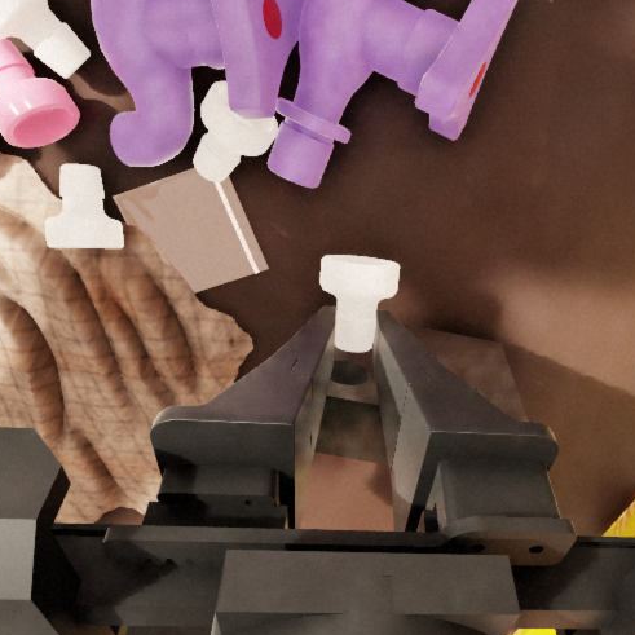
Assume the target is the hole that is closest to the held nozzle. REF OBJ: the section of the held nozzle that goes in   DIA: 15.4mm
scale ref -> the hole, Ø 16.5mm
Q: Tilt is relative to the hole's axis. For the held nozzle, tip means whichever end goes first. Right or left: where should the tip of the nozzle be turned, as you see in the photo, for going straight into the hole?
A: left
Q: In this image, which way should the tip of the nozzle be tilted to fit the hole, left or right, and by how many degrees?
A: Left, 5 degrees
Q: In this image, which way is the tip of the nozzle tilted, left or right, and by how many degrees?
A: Right, 5 degrees
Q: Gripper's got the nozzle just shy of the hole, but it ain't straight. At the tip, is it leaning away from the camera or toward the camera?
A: Toward
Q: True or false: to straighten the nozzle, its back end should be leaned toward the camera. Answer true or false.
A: true
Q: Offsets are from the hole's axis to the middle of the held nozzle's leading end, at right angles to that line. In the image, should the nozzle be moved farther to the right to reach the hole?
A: No
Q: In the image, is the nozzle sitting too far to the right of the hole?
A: Yes
